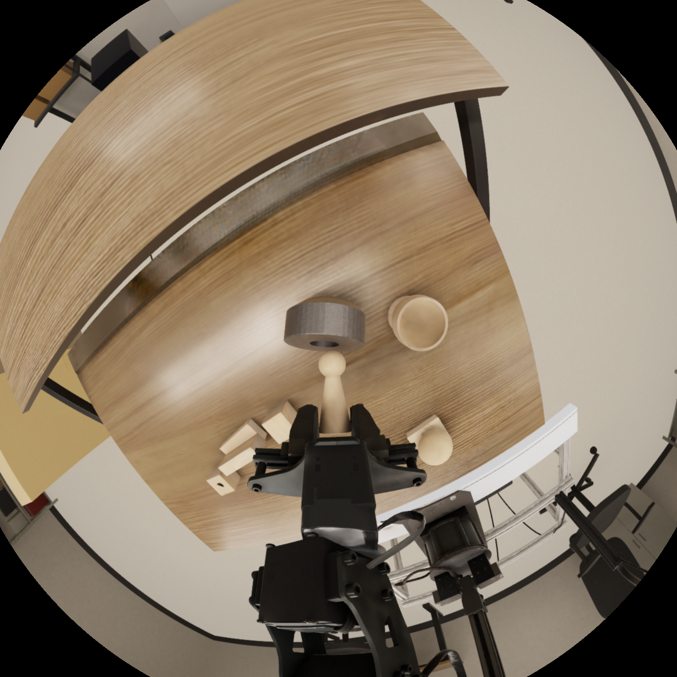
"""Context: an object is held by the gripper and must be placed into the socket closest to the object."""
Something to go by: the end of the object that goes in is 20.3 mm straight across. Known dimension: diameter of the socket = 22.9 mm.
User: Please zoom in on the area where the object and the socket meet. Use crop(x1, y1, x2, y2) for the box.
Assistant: crop(250, 310, 410, 470)
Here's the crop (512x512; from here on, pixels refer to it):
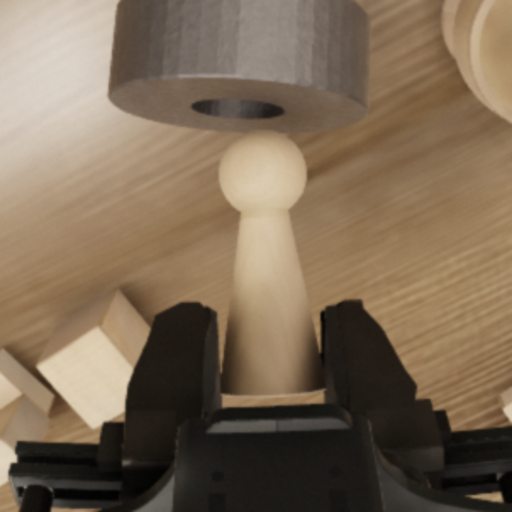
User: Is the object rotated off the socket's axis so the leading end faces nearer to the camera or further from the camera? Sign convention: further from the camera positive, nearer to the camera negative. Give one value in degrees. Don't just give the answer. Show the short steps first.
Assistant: If it were straight, the object would be seen about 79° from end-on
It's seen about 79° from end-on
Its back end leans 79 - 79 = 0°
Answer: 0
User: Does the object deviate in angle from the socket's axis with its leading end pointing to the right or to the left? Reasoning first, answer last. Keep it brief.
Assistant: Leading end at (260, 130)
50 mm back along its center line: (271, 346)
If it were straight, that would be at (249, 345)
The difference has a component of 21.0 px to the right
At about 4.42 px/mm, that's 21.0 / 4.42 = 4.8 mm
Its back end leans asin(4.8 / 50) = 6° that way, so its leading end points to the left
Answer: left
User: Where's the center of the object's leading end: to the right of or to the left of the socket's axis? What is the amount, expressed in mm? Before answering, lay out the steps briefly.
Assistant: Leading end at (260, 130), socket at (237, 109)
Gap along the axis ≈ 6.0 mm
Pushed straight in, it lands at (262, 105)
Its miss has a component of 23.9 px to the right
Scale that way ≈ 4.2 px/mm
Offset = 23.9 / 4.2 = 5.7 mm
Answer: 5.7 mm right
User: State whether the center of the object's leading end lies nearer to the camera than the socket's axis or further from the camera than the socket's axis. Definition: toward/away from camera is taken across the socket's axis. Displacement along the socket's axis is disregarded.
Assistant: nearer
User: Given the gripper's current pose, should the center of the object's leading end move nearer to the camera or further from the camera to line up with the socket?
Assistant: further
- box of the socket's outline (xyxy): [190, 98, 285, 119]
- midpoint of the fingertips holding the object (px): (271, 343)
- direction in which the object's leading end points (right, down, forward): [-0.05, -0.97, 0.24]
